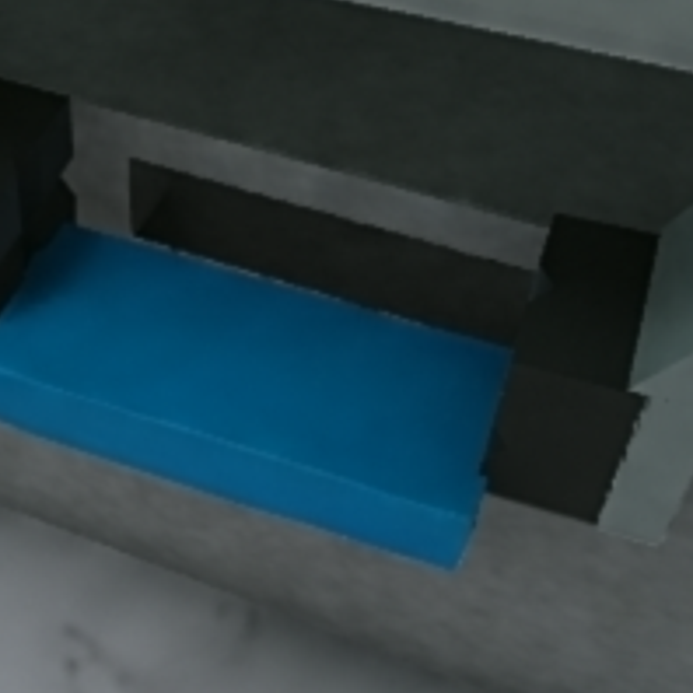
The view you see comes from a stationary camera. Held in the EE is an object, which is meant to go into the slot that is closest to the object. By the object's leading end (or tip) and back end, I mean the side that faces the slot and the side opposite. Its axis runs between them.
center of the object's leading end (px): (278, 310)
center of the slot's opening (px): (345, 260)
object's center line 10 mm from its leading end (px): (242, 384)
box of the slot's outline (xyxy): [127, 156, 598, 369]
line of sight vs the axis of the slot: 43 deg
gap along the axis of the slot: 13 mm
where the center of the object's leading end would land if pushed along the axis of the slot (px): (328, 226)
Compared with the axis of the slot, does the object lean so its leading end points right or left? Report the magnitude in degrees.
3 deg left
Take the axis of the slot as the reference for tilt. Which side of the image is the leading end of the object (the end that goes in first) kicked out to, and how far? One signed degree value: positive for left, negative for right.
3°
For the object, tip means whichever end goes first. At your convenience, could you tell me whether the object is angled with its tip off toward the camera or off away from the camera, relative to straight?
Away
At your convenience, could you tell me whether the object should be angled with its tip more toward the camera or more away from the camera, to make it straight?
Toward
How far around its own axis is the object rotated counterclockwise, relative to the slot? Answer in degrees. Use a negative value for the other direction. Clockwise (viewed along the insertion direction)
-2
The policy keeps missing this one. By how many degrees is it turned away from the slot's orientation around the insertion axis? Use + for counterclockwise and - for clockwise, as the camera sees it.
-2°
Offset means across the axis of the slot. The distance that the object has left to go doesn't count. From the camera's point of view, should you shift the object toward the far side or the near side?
The far side
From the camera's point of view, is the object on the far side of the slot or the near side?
The near side
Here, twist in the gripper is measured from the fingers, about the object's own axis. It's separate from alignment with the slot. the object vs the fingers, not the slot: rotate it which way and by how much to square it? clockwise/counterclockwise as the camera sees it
counterclockwise, 2°
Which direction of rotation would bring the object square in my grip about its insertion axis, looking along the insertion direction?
Counterclockwise
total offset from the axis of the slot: 4 mm
